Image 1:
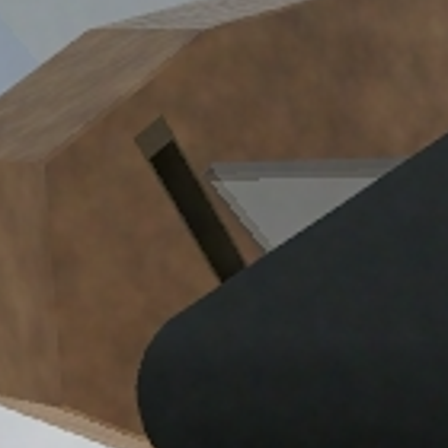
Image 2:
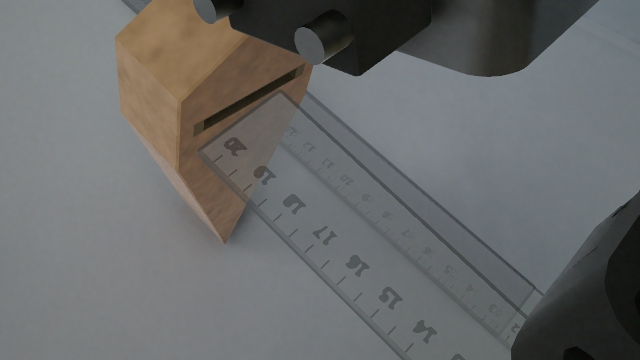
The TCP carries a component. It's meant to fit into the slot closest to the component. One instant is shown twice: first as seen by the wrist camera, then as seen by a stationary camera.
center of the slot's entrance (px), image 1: [223, 257]
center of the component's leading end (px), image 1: [272, 256]
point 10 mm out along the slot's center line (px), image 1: [283, 264]
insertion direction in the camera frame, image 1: [-0.79, -0.07, 0.62]
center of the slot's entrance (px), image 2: [252, 97]
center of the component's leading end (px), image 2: [239, 119]
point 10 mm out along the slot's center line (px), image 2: [280, 124]
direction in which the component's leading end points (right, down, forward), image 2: [-0.71, -0.67, 0.21]
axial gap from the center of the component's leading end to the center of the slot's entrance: 1 mm
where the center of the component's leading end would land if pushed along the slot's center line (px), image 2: [238, 118]
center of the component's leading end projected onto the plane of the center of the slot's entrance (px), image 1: [269, 256]
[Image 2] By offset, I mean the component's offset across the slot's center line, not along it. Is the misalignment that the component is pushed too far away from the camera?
Yes
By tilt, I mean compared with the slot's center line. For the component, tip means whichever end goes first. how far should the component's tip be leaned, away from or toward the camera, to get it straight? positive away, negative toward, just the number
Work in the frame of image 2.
+4°
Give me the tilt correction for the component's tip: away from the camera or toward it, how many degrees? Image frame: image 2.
Away from the camera, 4°
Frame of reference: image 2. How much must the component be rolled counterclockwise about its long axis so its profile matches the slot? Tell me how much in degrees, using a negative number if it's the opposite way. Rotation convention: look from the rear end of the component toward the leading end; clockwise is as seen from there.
-8
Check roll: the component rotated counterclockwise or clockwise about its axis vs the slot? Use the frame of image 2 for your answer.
counterclockwise
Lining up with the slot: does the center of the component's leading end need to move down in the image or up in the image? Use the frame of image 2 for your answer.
up
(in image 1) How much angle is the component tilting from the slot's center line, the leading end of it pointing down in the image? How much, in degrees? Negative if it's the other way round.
4
